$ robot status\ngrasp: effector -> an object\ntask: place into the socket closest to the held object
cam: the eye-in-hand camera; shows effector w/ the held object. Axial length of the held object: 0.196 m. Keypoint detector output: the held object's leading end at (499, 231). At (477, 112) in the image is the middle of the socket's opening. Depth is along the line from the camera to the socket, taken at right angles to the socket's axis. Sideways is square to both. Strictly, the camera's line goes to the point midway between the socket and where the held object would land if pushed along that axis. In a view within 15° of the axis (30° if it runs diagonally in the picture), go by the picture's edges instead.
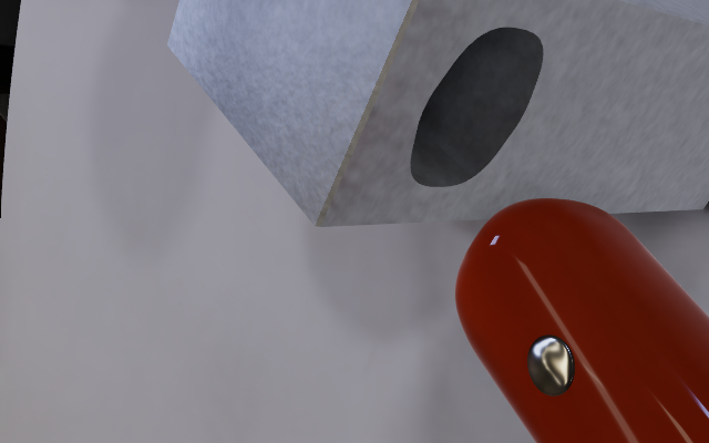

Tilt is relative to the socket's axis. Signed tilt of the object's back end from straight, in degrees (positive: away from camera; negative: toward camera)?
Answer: -5.1°

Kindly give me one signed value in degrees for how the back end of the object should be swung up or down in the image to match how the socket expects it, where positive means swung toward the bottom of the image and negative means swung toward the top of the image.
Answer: -6.2°

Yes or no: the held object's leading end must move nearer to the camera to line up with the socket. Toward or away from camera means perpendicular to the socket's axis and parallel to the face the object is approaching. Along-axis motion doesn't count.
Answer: no

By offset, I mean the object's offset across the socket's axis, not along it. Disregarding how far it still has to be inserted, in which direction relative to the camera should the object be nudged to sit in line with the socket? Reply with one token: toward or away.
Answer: away

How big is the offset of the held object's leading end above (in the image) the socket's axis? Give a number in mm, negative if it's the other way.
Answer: -8

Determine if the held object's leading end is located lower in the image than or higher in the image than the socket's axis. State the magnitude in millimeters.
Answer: 8 mm lower
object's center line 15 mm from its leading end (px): (591, 345)
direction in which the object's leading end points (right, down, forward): [-0.40, -0.65, 0.64]
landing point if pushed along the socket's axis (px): (424, 159)
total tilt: 8.0°
